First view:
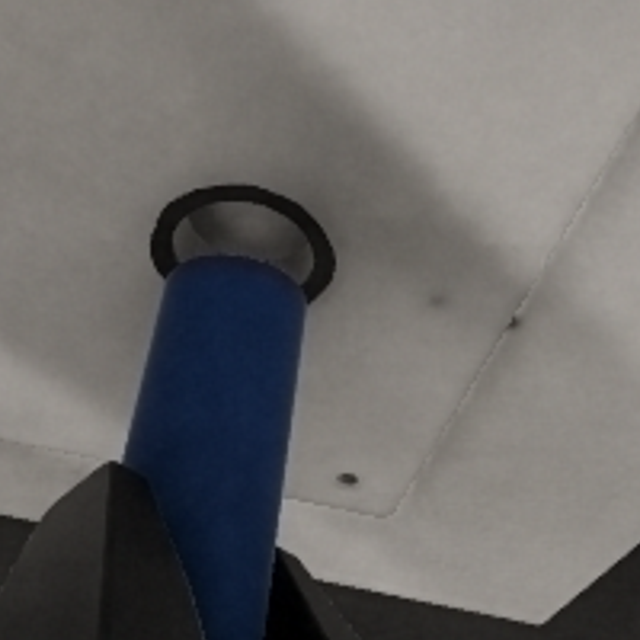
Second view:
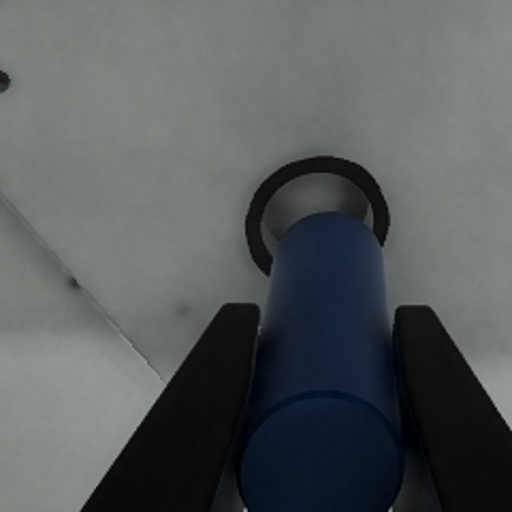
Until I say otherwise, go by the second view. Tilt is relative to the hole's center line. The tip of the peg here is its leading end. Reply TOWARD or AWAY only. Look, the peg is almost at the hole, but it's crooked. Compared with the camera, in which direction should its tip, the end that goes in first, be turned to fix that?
TOWARD
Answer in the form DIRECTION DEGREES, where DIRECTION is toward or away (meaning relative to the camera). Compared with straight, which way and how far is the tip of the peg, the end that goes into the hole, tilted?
away 5
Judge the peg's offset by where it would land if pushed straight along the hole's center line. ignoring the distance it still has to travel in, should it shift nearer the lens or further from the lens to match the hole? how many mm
nearer the lens, 2 mm
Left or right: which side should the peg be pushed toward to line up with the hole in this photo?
left
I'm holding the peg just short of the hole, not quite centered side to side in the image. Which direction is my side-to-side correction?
Leftward.
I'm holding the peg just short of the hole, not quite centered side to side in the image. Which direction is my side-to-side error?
Rightward.
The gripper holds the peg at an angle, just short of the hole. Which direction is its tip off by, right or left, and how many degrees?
Right, 4 degrees
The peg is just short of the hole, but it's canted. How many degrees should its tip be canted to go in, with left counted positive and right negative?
+4°
